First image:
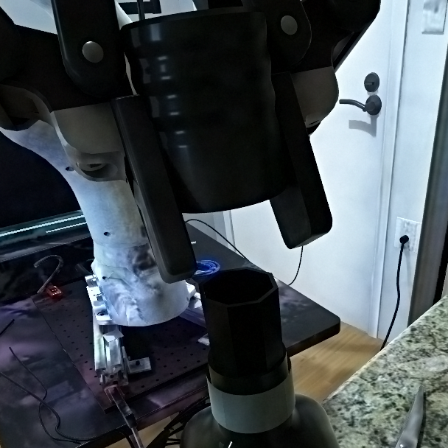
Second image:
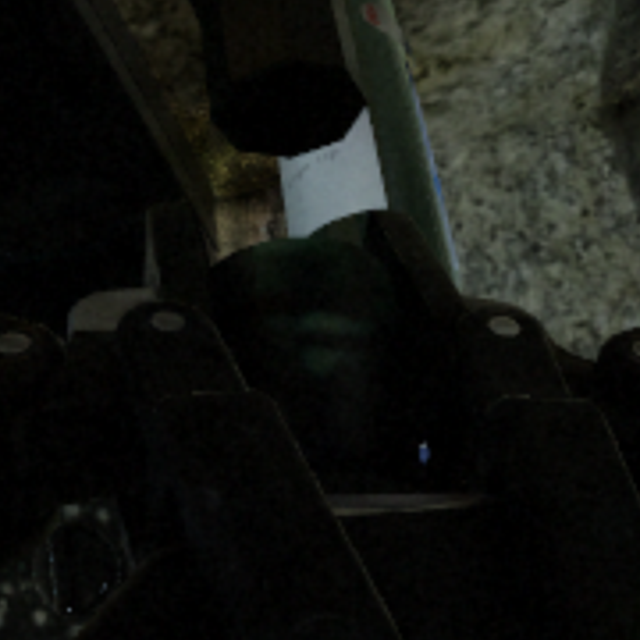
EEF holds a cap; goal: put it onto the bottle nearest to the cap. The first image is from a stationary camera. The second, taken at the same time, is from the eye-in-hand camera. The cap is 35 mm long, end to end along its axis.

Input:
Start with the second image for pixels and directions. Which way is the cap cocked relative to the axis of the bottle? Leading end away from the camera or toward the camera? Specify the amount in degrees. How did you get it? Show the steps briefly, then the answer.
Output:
If it were straight, the cap would be seen about 62° from end-on
It's seen about 55° from end-on
Its tail end leans 62 - 55 = 7° toward the camera, so its leading end points away from the camera
Answer: 7° away
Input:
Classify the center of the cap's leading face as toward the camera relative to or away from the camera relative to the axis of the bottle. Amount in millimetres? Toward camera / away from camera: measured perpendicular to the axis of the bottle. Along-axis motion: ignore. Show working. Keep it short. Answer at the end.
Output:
The second image: leading end at (292, 300), bottle at (288, 111)
The first image: leading end at (226, 194), bottle at (237, 285)
Let g be the gap along the axis, d the offset away from the second image's camera, and s the offset to the right in the second image
s ≈ -3.8 mm
In the second image it looks 27.9 mm out along the axis: 0.78 g + 0.62 d + 0.01 s = 27.9
In the first image it looks 22.8 mm out along the axis: 0.88 g - 0.41 d + 0.24 s = 22.8
Solving: g = 30.2 mm, d = 7.0 mm
Answer: 7.0 mm away
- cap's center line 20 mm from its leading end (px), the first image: (208, 103)
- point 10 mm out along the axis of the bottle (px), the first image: (233, 255)
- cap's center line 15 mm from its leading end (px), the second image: (301, 386)
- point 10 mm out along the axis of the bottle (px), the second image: (297, 161)
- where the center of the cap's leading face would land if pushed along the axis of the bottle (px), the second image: (270, 140)
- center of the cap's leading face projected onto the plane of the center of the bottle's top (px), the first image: (240, 298)
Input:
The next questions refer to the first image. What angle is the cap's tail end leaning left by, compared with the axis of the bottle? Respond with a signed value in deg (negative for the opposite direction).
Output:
+4
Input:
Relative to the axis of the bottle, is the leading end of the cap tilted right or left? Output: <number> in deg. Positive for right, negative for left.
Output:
+4
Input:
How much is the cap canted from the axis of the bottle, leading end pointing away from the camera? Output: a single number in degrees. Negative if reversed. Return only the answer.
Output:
-5
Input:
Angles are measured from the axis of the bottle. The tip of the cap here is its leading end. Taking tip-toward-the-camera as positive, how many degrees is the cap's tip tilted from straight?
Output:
5 degrees
